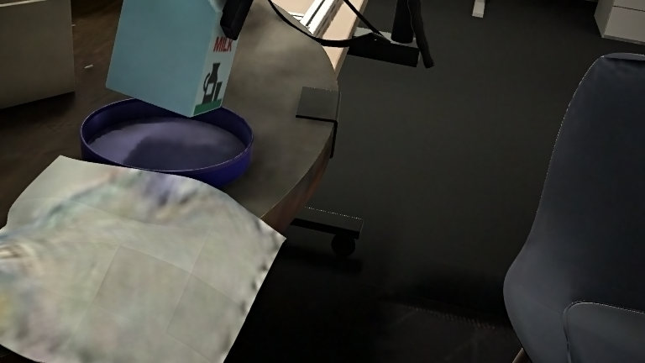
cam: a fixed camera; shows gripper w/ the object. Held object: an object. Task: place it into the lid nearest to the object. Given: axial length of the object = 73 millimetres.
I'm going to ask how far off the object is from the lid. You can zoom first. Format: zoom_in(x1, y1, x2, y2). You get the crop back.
zoom_in(0, 0, 300, 300)
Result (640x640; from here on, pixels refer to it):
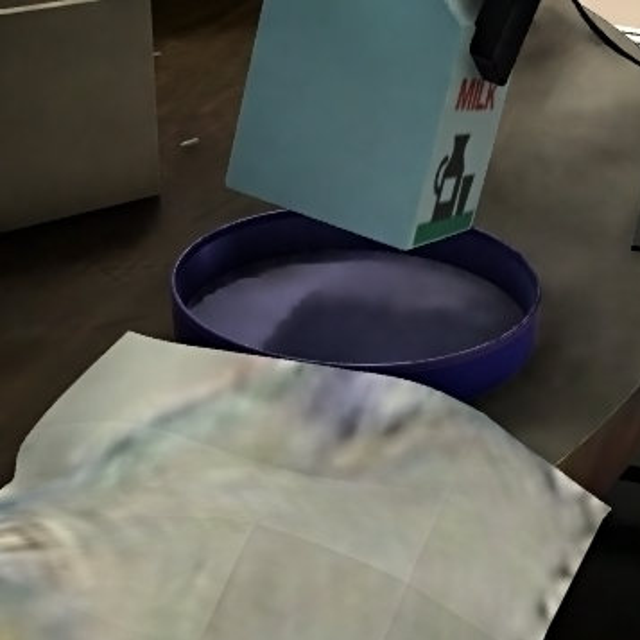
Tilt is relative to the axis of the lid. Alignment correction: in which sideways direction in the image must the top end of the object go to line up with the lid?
Left
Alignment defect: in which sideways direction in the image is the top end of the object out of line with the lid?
Right
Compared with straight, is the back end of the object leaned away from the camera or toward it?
Away from the camera
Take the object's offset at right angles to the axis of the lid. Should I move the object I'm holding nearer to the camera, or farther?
I should move it nearer.
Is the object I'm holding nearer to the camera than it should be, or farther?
It's farther than it should be.
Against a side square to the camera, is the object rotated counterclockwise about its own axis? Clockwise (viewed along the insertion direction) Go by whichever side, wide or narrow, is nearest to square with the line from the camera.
No
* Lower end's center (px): [353, 209]
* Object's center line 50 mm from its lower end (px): [405, 18]
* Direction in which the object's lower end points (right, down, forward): [-0.31, 0.92, 0.25]
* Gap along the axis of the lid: 17.3 mm
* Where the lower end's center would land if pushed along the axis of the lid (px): [352, 270]
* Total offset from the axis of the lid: 4.5 mm
